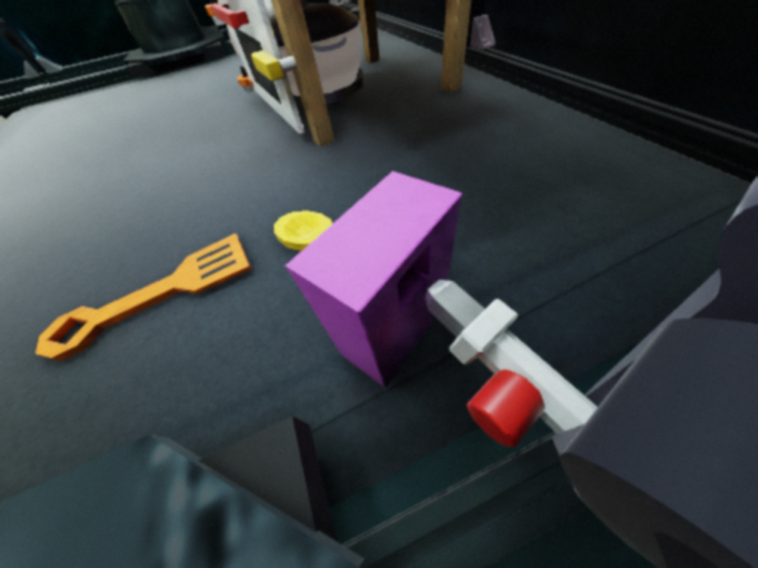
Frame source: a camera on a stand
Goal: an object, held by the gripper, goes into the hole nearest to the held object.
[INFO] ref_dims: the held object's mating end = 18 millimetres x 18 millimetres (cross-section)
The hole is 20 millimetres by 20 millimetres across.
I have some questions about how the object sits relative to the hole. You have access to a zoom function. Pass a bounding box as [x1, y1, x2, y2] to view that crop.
[300, 100, 620, 420]
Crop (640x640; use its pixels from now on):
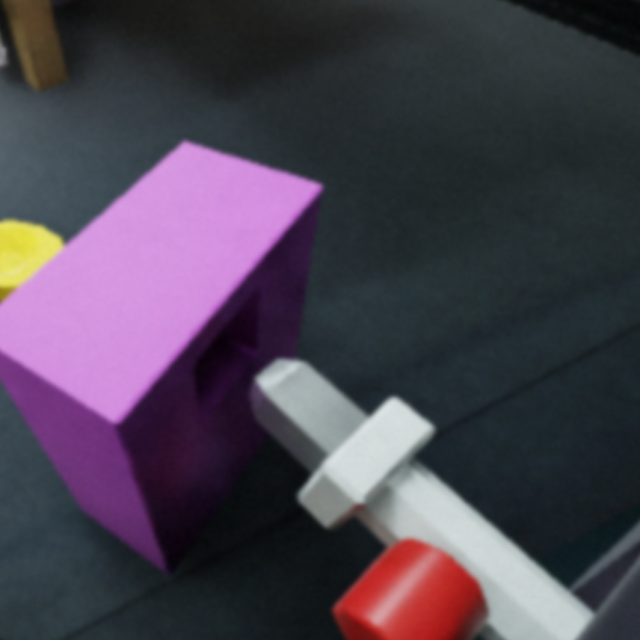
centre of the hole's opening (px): (228, 358)
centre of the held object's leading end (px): (262, 376)
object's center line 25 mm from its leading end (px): (376, 479)
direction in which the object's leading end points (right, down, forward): [-0.65, -0.66, 0.37]
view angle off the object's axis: 76.9°
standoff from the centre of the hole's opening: 6 mm
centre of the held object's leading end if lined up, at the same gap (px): (259, 373)
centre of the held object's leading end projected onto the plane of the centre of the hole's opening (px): (233, 361)
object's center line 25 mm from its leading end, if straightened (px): (401, 446)

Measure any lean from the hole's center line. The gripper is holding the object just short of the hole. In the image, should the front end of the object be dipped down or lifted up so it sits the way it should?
down

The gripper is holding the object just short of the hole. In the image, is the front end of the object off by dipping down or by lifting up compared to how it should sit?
up

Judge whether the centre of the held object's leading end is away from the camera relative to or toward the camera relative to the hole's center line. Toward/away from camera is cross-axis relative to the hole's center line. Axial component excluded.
away

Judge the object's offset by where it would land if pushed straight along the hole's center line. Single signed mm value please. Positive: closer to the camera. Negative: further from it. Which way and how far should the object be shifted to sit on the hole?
3
